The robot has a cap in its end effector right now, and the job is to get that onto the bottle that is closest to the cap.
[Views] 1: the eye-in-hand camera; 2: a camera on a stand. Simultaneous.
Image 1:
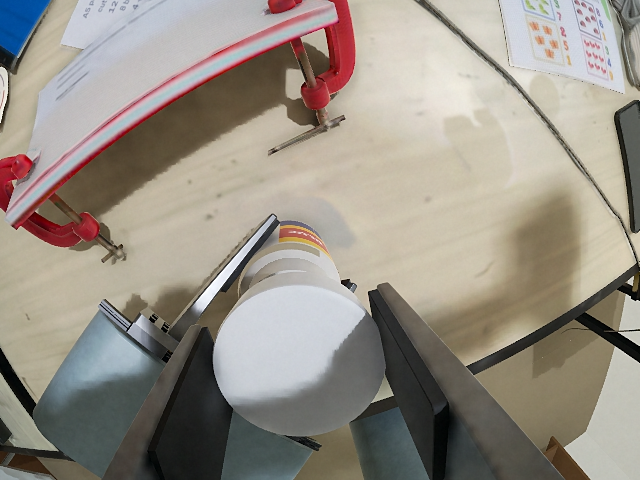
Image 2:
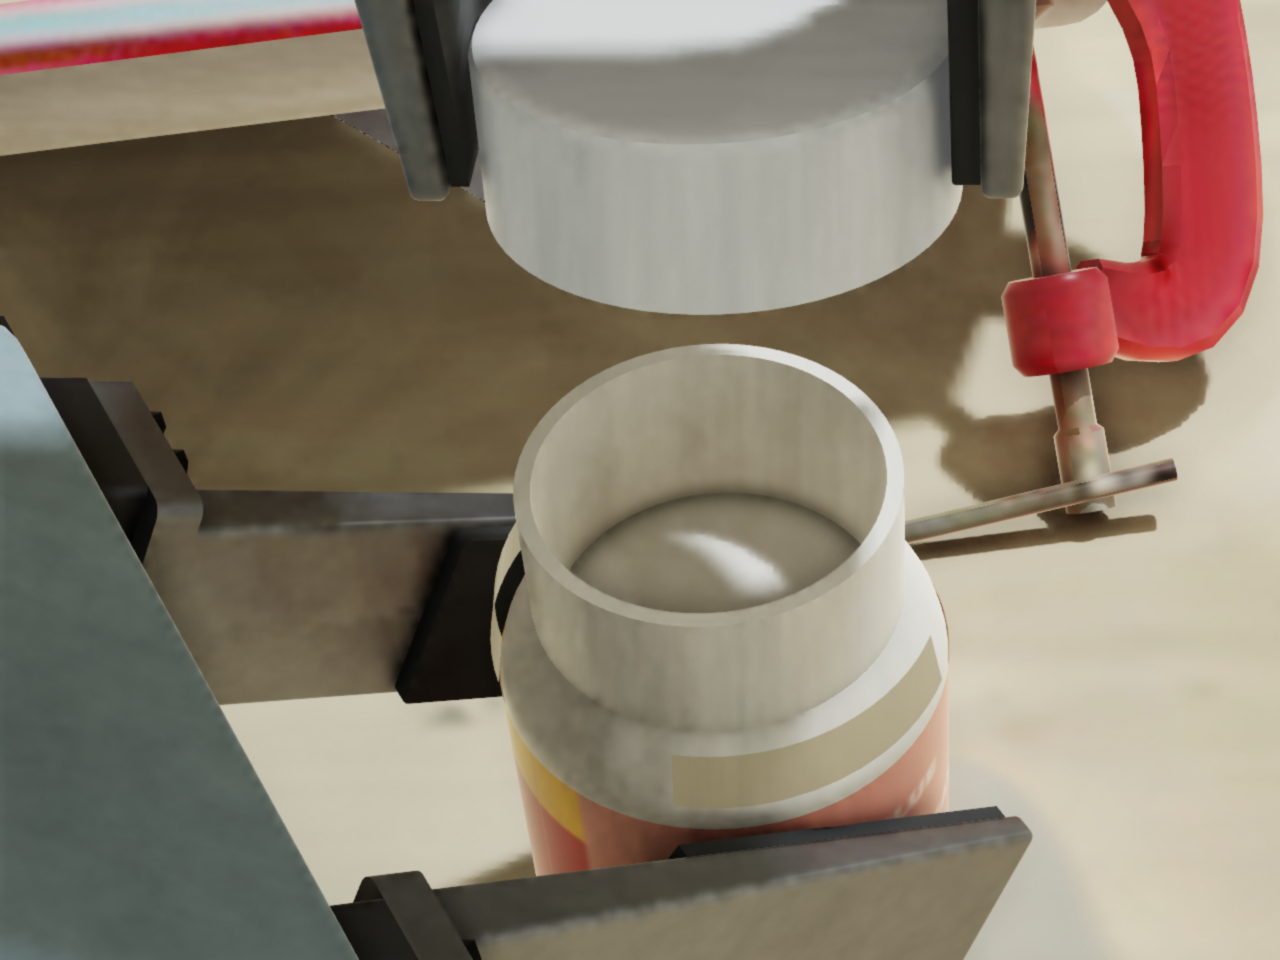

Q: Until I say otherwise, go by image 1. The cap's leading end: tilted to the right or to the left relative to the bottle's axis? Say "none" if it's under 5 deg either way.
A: none
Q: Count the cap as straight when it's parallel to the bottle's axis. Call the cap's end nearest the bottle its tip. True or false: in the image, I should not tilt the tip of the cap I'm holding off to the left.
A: False
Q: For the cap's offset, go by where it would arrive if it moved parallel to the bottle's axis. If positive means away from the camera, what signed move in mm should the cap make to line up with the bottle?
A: +8.7 mm
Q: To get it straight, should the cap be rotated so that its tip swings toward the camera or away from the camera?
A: Toward the camera
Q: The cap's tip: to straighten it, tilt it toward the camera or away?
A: Toward, by 10.1°.
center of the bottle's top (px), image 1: (292, 316)
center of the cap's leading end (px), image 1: (299, 344)
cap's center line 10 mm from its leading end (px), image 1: (299, 356)
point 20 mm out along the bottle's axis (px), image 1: (293, 338)
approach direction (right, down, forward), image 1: [-0.10, -0.24, 0.96]
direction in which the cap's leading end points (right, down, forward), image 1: [-0.06, -0.07, 1.00]
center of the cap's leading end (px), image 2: (722, 186)
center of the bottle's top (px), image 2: (707, 476)
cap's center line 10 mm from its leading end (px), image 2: (718, 105)
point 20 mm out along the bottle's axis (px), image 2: (694, 354)
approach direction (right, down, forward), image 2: [0.09, 0.69, 0.72]
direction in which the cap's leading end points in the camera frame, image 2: [0.07, 0.81, 0.59]
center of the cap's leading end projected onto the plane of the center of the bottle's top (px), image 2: (744, 428)
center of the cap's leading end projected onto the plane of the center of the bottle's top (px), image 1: (295, 299)
